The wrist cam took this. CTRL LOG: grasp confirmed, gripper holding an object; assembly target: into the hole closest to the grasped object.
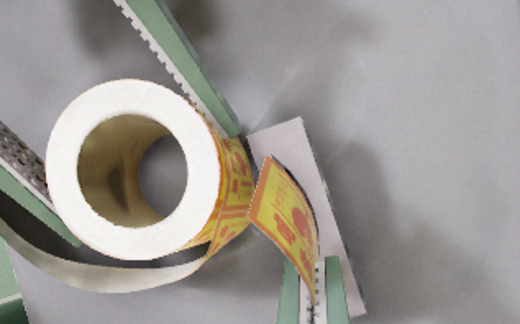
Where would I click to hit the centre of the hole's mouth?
(303, 213)
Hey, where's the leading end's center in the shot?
(301, 213)
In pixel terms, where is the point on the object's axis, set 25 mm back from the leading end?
(299, 246)
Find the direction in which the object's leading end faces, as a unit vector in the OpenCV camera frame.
[0.00, -0.49, 0.87]
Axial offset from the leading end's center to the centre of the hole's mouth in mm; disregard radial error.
Can't tell exactly when looking along the axis: probably 9 to 29 mm. A look from the side would help.
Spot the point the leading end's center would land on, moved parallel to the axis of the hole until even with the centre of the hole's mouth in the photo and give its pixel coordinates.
(304, 212)
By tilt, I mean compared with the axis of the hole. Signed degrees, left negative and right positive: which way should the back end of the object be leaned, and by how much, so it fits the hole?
-3°
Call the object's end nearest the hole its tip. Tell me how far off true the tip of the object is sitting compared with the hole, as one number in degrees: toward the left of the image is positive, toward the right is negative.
3°
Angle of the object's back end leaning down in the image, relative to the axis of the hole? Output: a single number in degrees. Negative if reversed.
23
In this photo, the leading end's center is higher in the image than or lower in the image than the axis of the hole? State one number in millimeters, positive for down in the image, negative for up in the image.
-0.5
